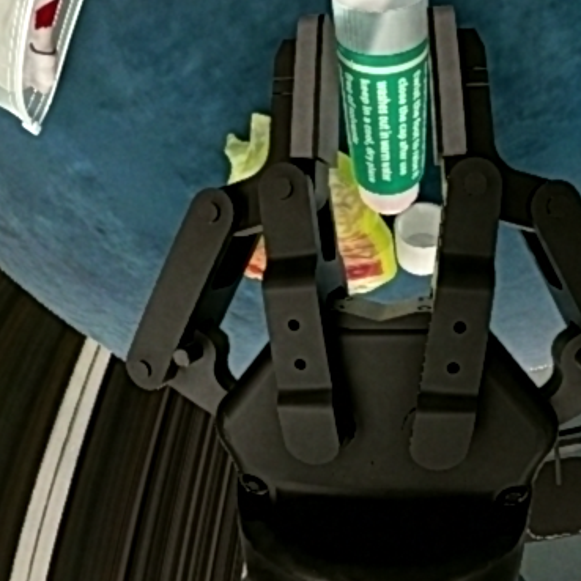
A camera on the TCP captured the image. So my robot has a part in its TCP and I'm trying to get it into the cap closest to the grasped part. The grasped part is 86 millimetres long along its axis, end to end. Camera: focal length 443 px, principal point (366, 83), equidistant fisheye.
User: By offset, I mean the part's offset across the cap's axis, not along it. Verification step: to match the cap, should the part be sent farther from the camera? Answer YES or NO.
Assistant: YES
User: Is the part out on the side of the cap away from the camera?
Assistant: No
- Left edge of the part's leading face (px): (364, 195)
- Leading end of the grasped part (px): (389, 195)
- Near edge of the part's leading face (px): (388, 215)
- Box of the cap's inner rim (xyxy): [398, 205, 448, 244]
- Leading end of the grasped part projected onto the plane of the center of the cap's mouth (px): (391, 239)
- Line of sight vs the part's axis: 38 deg
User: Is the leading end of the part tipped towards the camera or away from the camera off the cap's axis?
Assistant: Away
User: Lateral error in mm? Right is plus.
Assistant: -14.2 mm
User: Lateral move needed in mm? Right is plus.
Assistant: 14.2 mm
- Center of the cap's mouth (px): (423, 224)
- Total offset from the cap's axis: 16.6 mm
